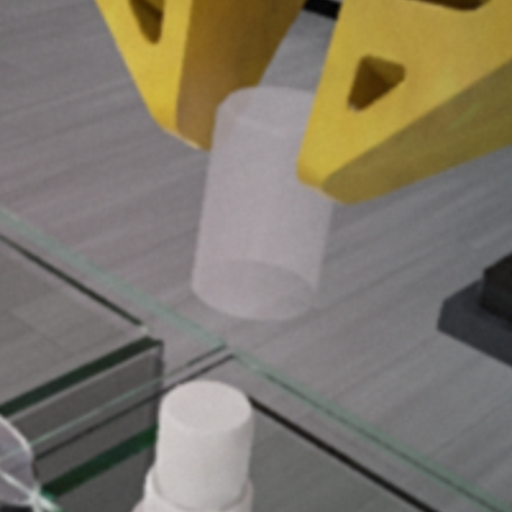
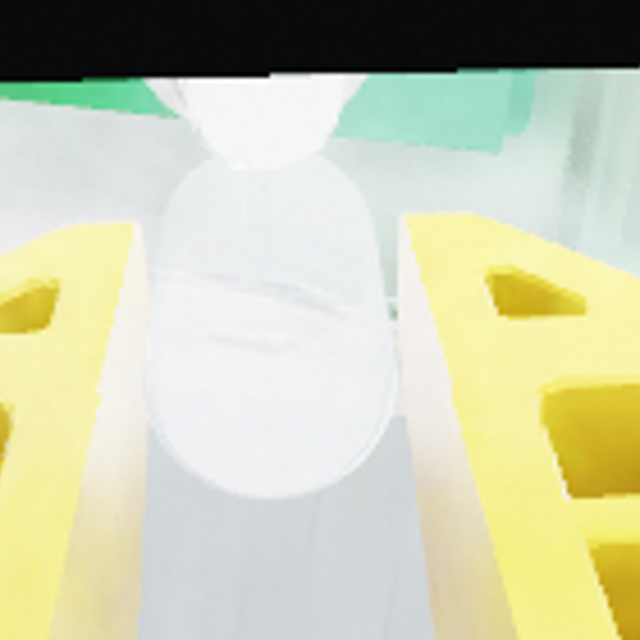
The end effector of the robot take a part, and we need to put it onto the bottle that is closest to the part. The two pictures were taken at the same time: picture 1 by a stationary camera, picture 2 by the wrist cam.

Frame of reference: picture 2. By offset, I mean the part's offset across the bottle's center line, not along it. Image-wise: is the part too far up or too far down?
Too far down

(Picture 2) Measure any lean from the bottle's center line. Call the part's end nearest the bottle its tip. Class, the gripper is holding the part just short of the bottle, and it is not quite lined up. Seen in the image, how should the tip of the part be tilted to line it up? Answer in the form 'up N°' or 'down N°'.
down 3°
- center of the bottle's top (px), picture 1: [208, 405]
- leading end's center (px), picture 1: [253, 288]
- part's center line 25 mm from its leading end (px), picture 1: [284, 106]
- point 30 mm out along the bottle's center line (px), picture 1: [233, 205]
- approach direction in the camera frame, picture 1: [-0.03, 0.83, 0.55]
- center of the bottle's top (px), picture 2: [264, 101]
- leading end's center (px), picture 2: [266, 248]
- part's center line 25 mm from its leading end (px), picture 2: [269, 390]
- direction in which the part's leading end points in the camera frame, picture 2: [-0.02, -0.16, 0.99]
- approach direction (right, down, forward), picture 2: [-0.02, -0.12, 0.99]
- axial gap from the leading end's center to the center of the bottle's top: 14.9 mm
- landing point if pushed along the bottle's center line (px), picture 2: [264, 194]
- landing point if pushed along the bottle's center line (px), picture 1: [240, 380]

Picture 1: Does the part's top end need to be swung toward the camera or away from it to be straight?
The top end needs to be swung toward the camera.

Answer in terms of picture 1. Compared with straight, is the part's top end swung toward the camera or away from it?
The top end is swung away from the camera.
